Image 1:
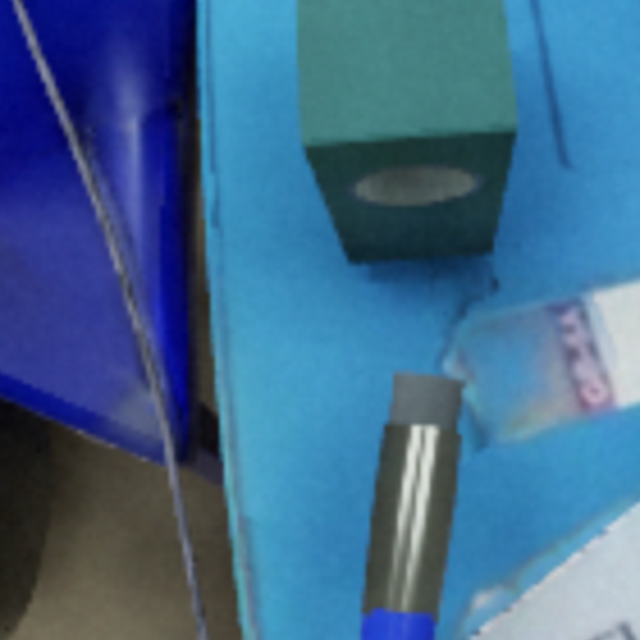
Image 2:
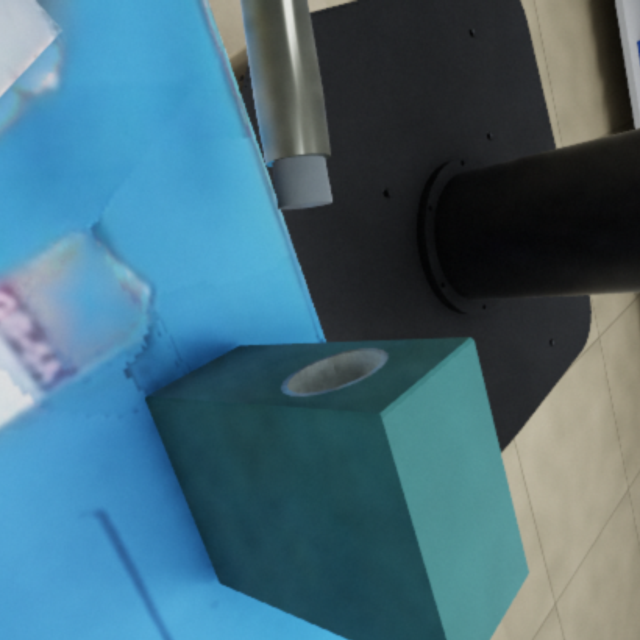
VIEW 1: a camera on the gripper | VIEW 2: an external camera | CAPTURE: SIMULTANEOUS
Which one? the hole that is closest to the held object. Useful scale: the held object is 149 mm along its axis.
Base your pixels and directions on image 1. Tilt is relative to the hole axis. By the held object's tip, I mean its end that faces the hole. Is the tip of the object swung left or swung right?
It's swung right.
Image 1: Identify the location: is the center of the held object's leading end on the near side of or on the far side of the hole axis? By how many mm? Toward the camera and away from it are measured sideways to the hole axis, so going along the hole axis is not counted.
4.2 mm to the near side
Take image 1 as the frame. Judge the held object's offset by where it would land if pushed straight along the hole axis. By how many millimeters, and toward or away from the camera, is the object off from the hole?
4.2 mm toward the camera.
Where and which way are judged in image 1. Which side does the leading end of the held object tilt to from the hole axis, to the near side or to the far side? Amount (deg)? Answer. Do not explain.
0°
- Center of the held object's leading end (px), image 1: (429, 377)
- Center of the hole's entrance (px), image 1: (415, 186)
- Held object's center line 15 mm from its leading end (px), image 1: (413, 505)
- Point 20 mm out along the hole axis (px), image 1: (426, 342)
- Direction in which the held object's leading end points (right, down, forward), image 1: [0.12, -0.98, 0.18]
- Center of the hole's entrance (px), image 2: (334, 370)
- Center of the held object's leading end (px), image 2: (305, 205)
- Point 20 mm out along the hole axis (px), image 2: (295, 244)
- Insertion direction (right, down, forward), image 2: [0.29, 0.92, 0.25]
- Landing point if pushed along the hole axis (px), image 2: (355, 371)
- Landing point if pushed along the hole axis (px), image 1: (414, 176)
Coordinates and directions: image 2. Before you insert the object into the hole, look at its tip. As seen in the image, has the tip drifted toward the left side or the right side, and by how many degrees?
The left side, 8 degrees
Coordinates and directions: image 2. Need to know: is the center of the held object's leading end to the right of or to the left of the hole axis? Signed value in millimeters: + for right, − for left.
2.9
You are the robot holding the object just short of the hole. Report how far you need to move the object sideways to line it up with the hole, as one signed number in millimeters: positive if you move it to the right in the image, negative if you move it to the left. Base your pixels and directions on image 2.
-2.9 mm
